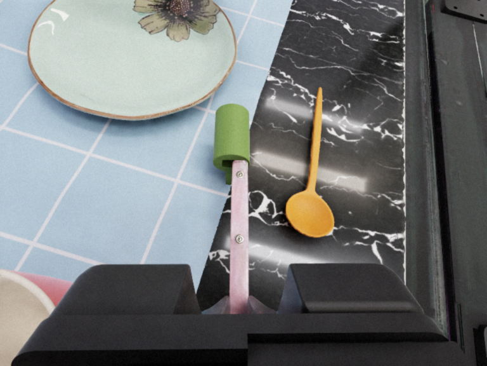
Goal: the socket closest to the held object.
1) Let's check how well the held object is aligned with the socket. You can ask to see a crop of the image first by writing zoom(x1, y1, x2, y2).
zoom(210, 120, 310, 220)
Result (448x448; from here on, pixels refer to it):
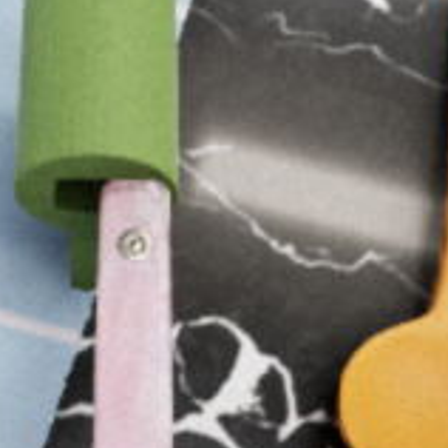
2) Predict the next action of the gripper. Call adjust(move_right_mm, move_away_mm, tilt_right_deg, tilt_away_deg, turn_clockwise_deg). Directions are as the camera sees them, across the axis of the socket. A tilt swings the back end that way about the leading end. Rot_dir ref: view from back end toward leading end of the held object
adjust(-6.4, 3.6, 0, 0, 3)
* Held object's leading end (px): (134, 189)
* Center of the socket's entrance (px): (96, 196)
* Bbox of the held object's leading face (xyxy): [101, 175, 168, 202]
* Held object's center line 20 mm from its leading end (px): (133, 300)
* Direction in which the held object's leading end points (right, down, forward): [0.00, -0.91, 0.41]
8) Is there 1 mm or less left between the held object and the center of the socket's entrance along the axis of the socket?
Yes
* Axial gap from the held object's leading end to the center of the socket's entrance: 0.6 mm
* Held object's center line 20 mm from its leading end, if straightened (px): (133, 300)
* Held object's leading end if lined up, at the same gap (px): (96, 199)
